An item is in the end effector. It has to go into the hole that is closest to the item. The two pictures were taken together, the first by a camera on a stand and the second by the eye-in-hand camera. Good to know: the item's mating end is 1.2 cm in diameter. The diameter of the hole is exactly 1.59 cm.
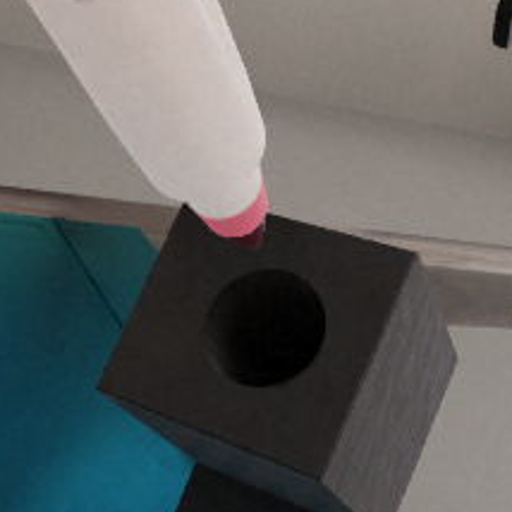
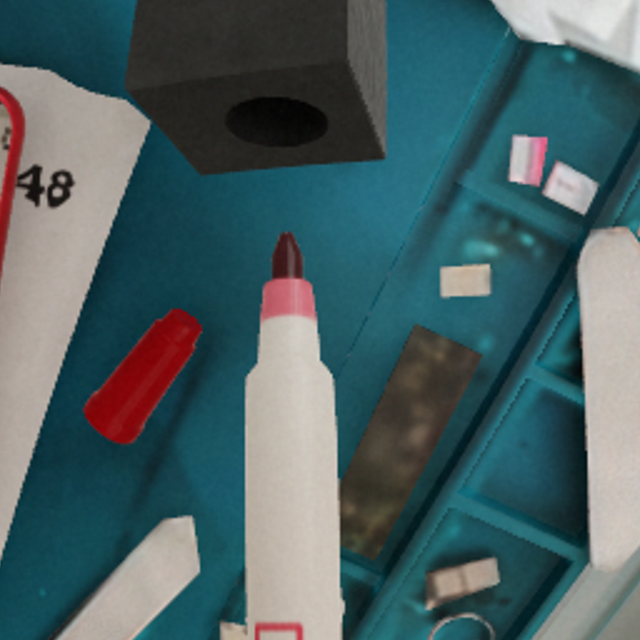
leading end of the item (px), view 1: (253, 242)
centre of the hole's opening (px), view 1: (263, 326)
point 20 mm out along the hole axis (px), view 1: (213, 264)
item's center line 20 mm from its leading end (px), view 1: (207, 154)
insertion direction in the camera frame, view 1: [0.42, 0.39, 0.82]
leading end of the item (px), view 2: (286, 231)
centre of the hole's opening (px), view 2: (276, 123)
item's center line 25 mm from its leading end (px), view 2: (290, 401)
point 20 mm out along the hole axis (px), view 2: (270, 239)
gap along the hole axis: 20.5 mm
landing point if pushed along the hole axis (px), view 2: (292, 109)
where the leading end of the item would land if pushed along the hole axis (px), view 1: (299, 309)
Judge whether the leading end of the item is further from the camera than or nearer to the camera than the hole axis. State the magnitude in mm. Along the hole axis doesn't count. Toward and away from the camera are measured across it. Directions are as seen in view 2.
4.6 mm nearer
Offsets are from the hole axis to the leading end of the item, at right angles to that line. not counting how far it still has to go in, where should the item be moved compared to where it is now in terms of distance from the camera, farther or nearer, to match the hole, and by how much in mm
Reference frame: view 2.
farther, 4.6 mm
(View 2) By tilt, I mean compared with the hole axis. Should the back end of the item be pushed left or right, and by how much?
Left, 4°
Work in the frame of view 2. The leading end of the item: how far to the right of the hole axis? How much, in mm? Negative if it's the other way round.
2.3
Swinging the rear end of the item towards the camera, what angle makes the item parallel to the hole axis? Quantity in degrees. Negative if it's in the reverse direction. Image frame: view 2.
-2
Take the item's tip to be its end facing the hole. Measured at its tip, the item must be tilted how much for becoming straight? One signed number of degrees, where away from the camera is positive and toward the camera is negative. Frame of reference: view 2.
-2°
